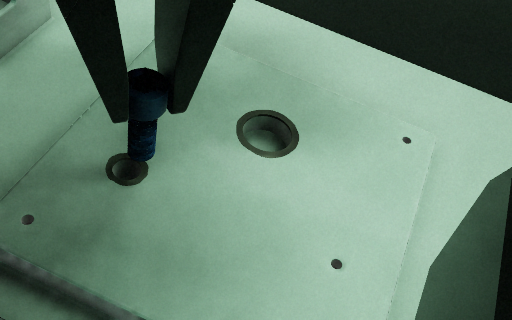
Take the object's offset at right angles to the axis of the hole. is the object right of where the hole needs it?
yes
